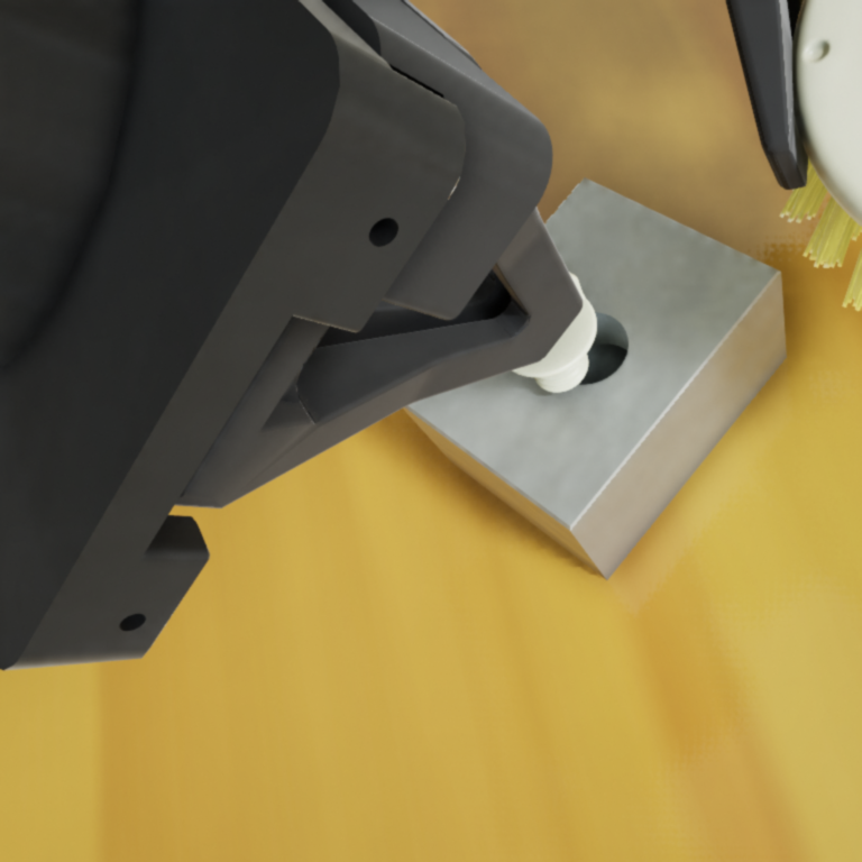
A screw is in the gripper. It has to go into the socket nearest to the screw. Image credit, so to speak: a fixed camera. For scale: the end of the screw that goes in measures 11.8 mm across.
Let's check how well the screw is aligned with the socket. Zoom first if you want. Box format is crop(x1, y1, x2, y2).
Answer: crop(460, 270, 660, 470)
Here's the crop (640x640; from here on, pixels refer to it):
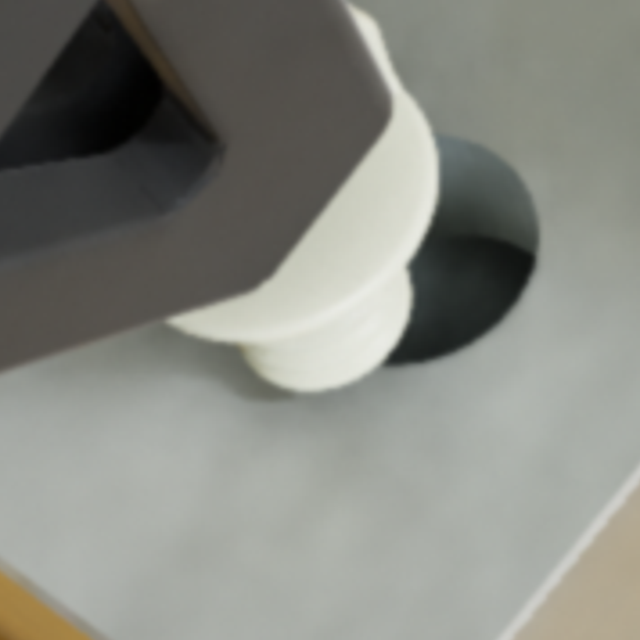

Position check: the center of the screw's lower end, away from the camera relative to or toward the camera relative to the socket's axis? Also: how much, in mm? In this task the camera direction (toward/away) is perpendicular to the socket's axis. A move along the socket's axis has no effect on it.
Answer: toward, 4.3 mm

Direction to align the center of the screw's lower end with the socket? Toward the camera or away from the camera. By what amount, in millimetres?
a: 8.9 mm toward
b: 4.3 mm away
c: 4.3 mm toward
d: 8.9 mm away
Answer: b

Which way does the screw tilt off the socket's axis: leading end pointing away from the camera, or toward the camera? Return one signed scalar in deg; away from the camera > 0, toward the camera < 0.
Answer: -2

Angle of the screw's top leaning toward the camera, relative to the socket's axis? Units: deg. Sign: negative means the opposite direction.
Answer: -2

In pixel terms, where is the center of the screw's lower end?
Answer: (326, 318)

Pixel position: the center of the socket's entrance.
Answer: (407, 248)

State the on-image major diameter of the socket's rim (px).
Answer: 266 px

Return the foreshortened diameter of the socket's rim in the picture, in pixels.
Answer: 223 px

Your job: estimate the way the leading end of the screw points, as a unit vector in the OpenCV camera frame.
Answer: [0.34, 0.44, 0.83]

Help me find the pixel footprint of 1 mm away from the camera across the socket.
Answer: 13.1

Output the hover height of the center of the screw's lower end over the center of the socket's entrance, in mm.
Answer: 3.5 mm

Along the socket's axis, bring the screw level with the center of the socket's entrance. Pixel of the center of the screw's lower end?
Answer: (339, 343)
